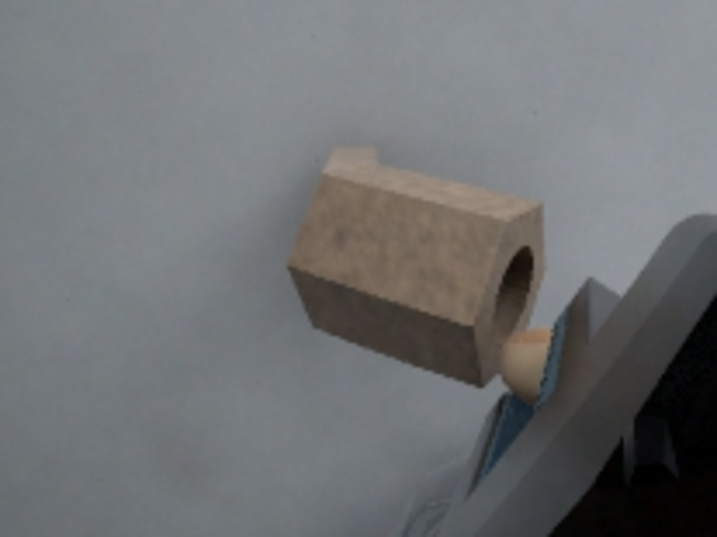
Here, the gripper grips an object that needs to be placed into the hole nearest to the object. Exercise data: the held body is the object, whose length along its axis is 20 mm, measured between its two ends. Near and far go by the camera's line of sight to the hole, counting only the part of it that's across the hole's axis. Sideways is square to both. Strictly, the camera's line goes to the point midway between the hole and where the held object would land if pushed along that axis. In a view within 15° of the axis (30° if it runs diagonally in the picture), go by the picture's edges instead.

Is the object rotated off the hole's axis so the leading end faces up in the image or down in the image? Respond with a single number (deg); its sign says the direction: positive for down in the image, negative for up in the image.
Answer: -1
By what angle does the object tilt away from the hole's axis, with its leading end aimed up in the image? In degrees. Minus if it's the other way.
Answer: 1
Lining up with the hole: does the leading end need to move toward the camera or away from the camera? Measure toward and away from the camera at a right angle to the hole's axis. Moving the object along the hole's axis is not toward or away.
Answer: away
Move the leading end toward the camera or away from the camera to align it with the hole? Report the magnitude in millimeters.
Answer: away, 7.3 mm
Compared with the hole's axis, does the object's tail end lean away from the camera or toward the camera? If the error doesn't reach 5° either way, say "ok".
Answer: ok
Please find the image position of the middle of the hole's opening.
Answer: [513, 294]
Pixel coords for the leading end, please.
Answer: [501, 353]
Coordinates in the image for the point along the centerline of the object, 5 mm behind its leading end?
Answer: [530, 362]
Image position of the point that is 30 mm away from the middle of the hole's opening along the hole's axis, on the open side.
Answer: [686, 337]
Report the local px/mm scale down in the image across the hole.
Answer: 5.8
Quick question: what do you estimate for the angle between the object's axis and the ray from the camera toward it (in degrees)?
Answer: 71°
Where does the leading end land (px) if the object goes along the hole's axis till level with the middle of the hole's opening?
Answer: [484, 348]
